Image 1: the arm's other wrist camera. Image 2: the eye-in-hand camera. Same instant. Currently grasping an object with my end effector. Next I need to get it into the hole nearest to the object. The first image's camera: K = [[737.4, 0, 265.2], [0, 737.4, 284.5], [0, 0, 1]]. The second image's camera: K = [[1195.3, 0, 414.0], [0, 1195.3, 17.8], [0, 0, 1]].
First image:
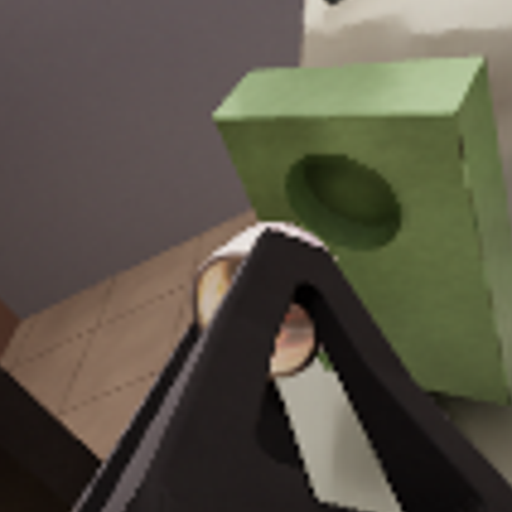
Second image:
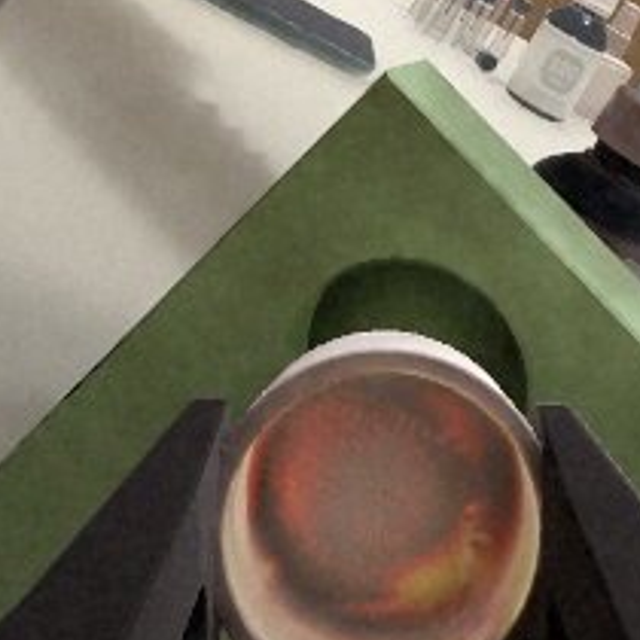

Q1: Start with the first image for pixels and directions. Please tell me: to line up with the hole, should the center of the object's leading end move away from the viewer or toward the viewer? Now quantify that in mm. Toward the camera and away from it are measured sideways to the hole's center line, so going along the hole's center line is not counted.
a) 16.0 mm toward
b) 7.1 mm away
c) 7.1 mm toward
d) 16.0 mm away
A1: b
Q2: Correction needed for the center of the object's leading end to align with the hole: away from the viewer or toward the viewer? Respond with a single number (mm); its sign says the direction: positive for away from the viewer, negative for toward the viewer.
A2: 7.1
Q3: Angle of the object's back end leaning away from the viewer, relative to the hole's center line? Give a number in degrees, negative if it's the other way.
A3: -16
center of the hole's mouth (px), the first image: (341, 203)
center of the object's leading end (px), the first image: (286, 280)
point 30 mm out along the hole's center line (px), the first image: (289, 289)
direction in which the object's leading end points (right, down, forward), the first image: [0.44, -0.49, 0.75]
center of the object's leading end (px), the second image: (382, 478)
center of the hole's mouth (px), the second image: (401, 383)
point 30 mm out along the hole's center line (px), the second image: (323, 482)
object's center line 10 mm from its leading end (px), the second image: (382, 511)
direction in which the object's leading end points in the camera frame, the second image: [-0.02, 0.10, 0.99]
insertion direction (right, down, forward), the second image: [0.25, -0.03, 0.97]
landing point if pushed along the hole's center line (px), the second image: (456, 369)
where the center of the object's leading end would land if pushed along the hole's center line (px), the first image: (347, 183)
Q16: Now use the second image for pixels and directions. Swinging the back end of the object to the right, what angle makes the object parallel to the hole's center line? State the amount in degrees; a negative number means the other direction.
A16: -15
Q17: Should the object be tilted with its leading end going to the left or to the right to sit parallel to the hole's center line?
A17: right
